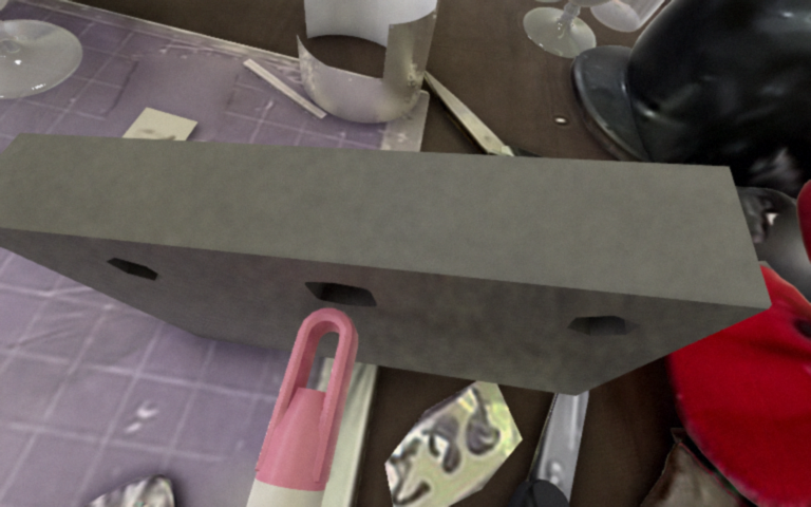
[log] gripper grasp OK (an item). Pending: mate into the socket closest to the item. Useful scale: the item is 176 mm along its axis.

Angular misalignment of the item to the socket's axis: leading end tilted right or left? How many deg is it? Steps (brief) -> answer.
Leading end at [336, 312]
20 mm back along its center line: [310, 407]
If it were straight, that would be at [310, 407]
The difference has a component of 0.1 px right
At about 5.08 px/mm, that's 0.1 / 5.08 = 0.0 mm
Its tail end leans asin(0.0 / 20) = 0° that way
Final answer: 0 deg
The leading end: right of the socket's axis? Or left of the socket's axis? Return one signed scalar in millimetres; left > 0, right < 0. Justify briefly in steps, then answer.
Leading end at [336, 312], socket at [341, 294]
Gap along the axis ≈ 3.2 mm
Pushed straight in, it lands at [339, 298]
Its miss has a component of 1.0 px left
Scale that way ≈ 4.5 px/mm
Offset = 1.0 / 4.5 = 0.2 mm
Final answer: +0.2
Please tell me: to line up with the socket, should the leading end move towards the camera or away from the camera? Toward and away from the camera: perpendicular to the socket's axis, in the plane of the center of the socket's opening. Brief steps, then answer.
Leading end at [336, 312], socket at [341, 294]
Gap along the axis ≈ 3.2 mm
Pushed straight in, it lands at [339, 298]
Its miss has a component of 4.0 px away from the camera
Scale that way ≈ 1.42 px/mm
Offset = 4.0 / 1.42 = 2.8 mm
Final answer: towards
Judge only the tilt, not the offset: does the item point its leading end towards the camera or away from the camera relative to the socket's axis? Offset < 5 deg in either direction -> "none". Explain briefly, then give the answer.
If it were straight, the item would be seen about 74° from end-on
It's seen about 74° from end-on
Its tail end leans 74 - 74 = 0°
Final answer: none
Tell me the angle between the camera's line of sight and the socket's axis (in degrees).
71
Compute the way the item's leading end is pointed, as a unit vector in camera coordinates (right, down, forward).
[0.17, -0.88, 0.45]
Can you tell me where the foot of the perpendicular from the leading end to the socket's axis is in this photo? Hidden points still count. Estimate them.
[338, 308]
